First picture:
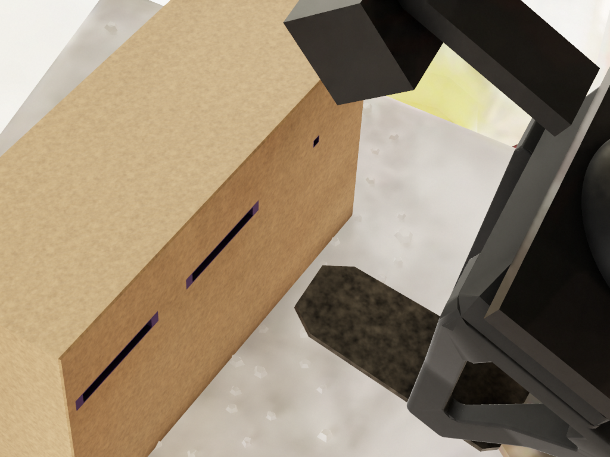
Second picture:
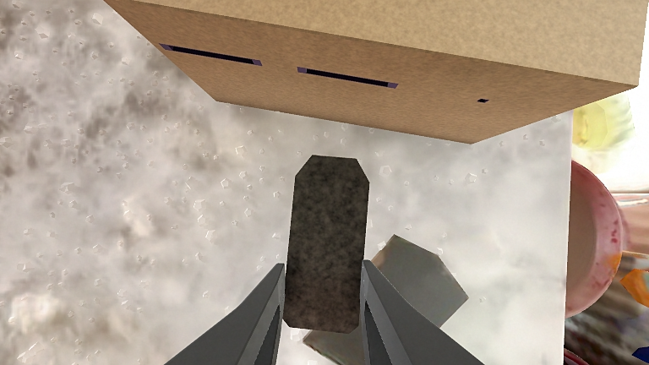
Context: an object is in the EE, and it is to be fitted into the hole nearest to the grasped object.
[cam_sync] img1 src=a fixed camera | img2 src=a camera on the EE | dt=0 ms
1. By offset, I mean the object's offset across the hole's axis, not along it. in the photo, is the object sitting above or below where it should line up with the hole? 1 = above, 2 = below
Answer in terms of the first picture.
1
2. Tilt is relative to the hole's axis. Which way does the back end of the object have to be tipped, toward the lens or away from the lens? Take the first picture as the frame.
Toward the lens
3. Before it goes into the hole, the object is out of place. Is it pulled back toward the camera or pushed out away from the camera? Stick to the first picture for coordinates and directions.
Pulled back
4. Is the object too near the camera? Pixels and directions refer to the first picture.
Yes
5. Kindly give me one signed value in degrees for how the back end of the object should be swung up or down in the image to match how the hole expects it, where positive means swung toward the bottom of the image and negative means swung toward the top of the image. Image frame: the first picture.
-4°
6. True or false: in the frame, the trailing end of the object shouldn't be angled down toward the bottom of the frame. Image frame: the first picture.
True
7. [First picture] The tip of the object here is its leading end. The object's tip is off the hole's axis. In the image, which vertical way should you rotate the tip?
Down
